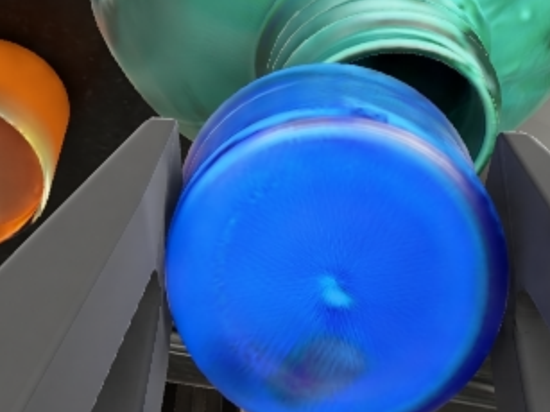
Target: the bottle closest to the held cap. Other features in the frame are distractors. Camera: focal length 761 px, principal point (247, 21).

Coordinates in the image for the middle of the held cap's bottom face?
(326, 207)
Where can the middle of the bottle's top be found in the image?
(390, 138)
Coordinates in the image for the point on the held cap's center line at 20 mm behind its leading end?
(335, 281)
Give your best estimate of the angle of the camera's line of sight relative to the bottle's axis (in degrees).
36.4°
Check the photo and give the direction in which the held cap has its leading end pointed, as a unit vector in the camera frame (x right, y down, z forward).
[0.06, -0.10, 0.99]
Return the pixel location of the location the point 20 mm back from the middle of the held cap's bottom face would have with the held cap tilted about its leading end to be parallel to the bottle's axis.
(343, 348)
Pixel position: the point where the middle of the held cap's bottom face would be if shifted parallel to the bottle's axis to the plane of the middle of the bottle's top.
(321, 160)
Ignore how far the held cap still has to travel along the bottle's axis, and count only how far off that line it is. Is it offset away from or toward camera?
Away
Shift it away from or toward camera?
Toward
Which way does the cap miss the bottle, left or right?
left
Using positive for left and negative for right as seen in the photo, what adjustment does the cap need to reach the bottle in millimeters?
-9.2 mm
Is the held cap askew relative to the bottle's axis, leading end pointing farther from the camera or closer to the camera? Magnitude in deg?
farther, 20.9°
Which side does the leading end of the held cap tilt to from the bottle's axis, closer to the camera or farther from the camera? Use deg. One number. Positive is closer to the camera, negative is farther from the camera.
-20.9
